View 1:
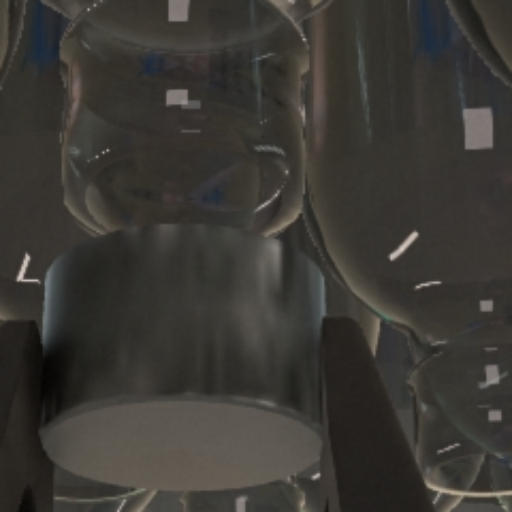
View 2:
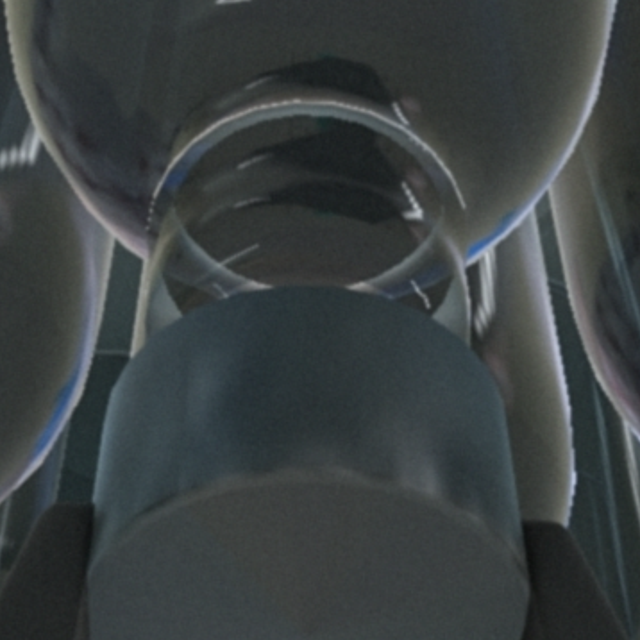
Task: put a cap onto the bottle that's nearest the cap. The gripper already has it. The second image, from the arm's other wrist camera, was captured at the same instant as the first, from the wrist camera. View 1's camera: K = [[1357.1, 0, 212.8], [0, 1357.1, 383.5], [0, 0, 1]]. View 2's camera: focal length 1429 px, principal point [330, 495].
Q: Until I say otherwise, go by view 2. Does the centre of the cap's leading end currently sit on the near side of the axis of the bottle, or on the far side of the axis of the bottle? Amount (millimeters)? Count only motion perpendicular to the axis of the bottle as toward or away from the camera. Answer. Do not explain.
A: Near side, 1.8 mm
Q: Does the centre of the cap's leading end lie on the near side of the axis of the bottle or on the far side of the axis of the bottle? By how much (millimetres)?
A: Near side, 1.8 mm
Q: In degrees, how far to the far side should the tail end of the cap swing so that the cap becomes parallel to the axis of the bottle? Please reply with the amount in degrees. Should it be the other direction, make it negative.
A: 1
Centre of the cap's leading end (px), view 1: [185, 289]
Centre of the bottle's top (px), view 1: [183, 201]
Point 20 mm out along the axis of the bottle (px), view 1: [182, 383]
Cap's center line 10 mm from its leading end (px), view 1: [184, 382]
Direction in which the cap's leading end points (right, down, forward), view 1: [0.00, -0.93, 0.37]
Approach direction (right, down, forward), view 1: [0.00, -0.93, 0.38]
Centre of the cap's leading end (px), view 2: [306, 446]
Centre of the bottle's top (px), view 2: [306, 379]
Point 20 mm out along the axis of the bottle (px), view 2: [304, 582]
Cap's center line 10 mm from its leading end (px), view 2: [306, 552]
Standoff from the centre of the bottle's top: 9.1 mm
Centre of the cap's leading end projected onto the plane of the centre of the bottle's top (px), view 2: [306, 361]
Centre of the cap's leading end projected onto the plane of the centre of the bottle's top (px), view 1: [185, 210]
